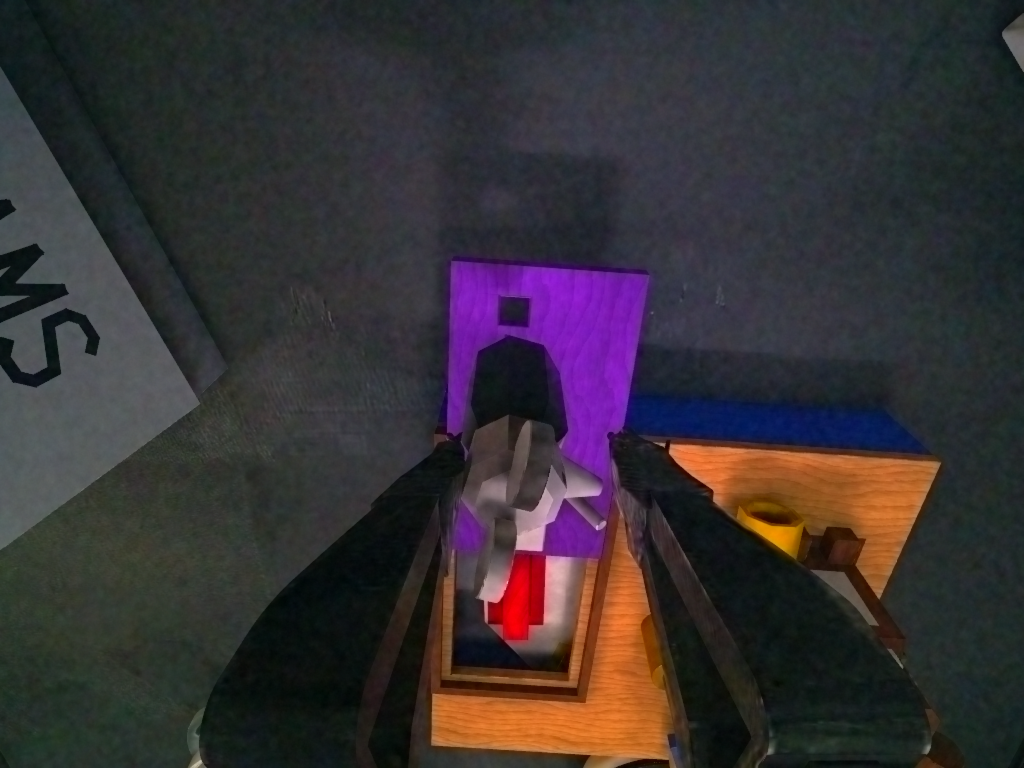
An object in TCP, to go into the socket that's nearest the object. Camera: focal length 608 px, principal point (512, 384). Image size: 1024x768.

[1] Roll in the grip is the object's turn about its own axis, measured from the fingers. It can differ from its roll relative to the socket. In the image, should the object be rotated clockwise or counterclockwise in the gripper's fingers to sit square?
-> counterclockwise
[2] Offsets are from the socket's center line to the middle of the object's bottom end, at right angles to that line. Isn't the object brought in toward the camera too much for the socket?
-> No
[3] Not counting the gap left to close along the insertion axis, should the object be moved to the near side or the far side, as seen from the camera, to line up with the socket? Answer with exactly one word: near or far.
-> near
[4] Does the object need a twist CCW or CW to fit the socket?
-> It needs a 12° twist CCW.
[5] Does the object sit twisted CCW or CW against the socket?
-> It sits twisted 12° CW.
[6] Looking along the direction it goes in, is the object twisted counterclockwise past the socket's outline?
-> No.
